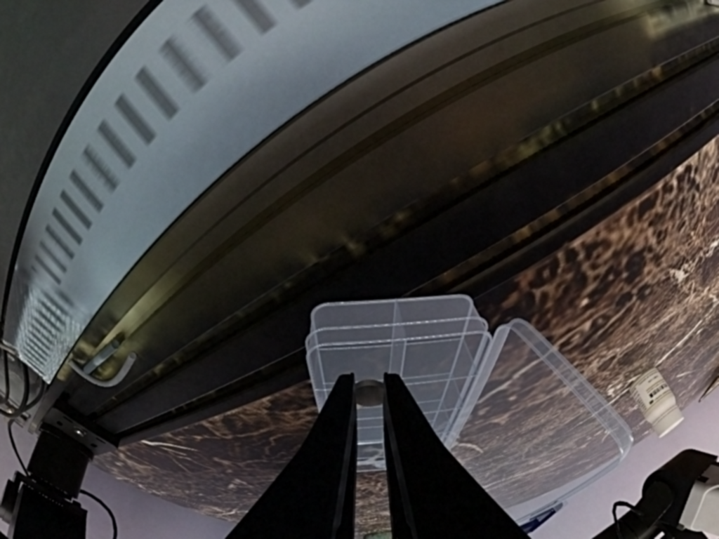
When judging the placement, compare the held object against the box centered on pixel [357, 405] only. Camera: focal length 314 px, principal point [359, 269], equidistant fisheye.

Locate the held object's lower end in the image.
[369, 387]
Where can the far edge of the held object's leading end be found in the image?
[369, 398]
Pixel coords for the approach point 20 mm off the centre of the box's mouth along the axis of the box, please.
[361, 451]
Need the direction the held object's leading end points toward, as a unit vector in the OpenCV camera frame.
[0.01, -0.51, 0.86]
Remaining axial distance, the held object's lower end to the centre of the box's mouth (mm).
5.2 mm
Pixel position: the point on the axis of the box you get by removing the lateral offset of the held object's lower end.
[358, 416]
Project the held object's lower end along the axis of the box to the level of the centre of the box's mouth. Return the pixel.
[368, 375]
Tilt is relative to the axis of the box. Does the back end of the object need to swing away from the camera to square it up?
Yes
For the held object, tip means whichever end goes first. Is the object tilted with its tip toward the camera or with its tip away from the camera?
It's tilted 5° with its tip away from the camera.
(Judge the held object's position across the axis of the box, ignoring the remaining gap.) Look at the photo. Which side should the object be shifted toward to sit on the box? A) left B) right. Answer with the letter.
A
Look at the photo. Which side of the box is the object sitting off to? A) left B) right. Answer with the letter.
B
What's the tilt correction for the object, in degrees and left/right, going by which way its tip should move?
4° left
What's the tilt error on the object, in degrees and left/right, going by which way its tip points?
4° right
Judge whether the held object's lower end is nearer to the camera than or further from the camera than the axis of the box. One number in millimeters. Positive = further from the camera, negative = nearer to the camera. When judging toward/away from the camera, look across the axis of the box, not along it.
-19.9
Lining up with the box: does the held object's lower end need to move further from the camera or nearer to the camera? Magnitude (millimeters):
19.9 mm further
